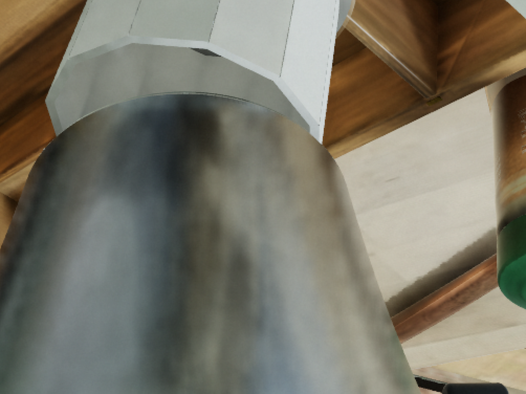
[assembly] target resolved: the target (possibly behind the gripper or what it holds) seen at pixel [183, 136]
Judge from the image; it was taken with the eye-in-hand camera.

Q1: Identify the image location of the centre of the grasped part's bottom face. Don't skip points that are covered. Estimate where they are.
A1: x=188, y=216
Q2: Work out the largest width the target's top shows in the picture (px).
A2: 279 px
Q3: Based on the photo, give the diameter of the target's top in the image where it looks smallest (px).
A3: 172 px
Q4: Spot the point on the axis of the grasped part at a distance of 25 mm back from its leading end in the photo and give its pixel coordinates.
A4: x=184, y=359
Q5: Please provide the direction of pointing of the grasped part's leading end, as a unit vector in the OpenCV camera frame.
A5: [-0.04, -0.62, 0.78]
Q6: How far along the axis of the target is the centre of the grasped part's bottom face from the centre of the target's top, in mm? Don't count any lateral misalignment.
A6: 10 mm
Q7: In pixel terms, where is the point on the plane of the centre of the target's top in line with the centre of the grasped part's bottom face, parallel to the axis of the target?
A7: x=201, y=161
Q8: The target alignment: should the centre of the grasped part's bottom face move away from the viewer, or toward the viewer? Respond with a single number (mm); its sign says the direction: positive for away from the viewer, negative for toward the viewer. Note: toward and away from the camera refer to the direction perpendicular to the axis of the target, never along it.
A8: -5
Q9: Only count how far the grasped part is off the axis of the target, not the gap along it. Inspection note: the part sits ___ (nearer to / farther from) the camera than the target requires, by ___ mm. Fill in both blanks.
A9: Farther from, 5 mm
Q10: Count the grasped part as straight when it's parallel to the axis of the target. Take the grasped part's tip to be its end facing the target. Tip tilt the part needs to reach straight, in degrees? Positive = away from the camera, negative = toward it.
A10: -11.7°
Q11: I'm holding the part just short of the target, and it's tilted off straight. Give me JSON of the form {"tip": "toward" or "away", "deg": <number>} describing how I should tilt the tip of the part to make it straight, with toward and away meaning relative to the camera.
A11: {"tip": "toward", "deg": 11.7}
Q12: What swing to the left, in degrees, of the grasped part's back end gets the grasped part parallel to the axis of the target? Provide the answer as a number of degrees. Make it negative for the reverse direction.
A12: 8.5
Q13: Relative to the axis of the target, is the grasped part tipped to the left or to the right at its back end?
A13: Right
